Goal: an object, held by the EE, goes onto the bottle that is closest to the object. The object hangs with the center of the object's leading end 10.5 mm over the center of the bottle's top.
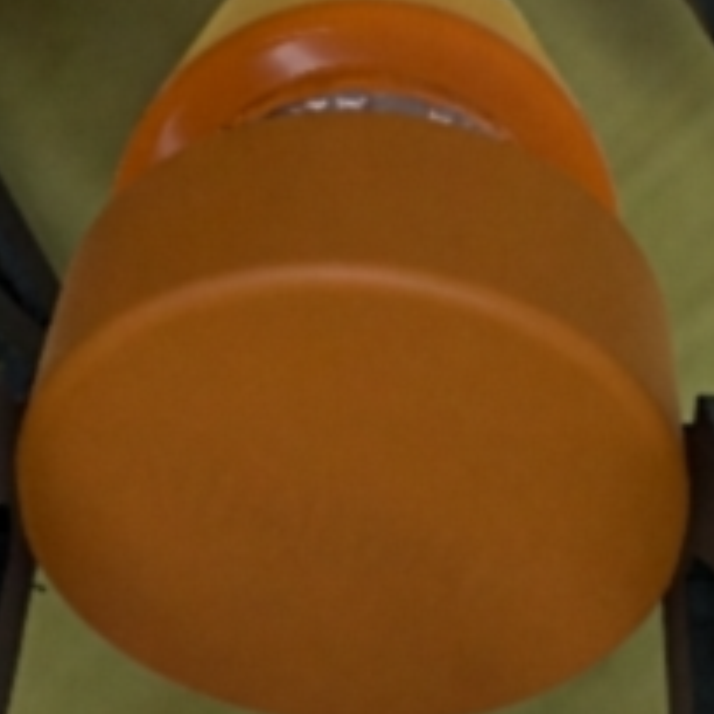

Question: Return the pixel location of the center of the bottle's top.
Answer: [359, 321]

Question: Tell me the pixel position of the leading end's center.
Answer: [362, 363]

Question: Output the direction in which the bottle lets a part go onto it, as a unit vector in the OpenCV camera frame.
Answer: [0.01, -0.29, 0.96]

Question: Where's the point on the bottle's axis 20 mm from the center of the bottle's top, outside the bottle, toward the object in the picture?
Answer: [356, 403]

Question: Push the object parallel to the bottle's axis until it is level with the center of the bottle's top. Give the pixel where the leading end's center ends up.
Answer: [364, 323]

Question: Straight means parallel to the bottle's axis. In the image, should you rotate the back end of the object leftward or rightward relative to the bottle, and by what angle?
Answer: Rightward, 2°

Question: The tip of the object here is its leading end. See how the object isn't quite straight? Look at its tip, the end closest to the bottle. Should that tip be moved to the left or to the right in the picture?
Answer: Left

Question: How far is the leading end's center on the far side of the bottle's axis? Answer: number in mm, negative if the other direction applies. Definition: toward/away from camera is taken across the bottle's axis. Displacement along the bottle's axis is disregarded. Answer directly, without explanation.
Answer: 0

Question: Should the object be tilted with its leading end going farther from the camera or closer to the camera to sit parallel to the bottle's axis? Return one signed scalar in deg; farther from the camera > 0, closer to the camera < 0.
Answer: 23
